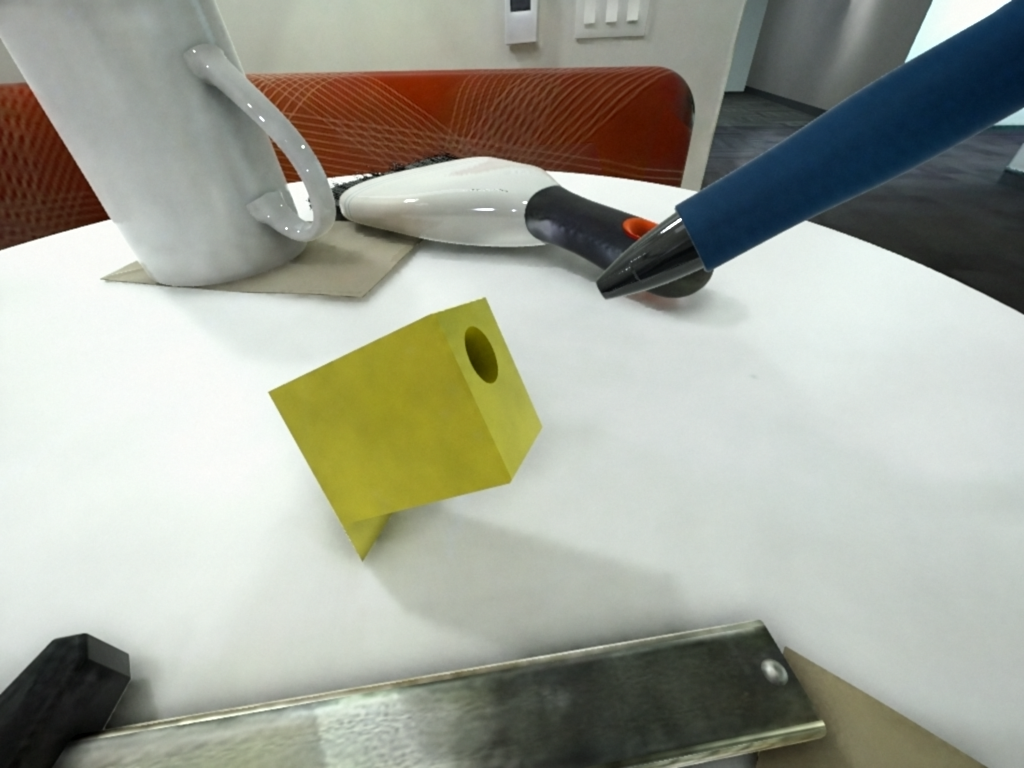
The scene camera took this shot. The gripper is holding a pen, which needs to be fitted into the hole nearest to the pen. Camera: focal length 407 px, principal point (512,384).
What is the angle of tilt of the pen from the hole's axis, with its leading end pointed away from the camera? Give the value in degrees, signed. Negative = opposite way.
3
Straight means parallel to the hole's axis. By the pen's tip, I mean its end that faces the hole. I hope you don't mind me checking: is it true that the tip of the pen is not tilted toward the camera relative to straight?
Yes
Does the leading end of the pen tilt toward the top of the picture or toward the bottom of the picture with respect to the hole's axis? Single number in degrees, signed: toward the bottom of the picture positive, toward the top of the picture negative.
7
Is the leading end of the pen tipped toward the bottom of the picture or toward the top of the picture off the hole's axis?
down
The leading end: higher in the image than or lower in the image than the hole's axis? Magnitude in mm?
2.7 mm higher
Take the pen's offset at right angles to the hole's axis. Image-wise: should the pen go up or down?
Down
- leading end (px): (600,290)
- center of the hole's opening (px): (482,354)
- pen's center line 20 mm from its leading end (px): (720,223)
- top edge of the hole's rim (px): (470,326)
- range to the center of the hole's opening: 8.2 cm
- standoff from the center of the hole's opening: 26.1 mm
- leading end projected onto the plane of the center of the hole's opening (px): (475,343)
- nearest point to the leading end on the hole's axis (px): (606,304)
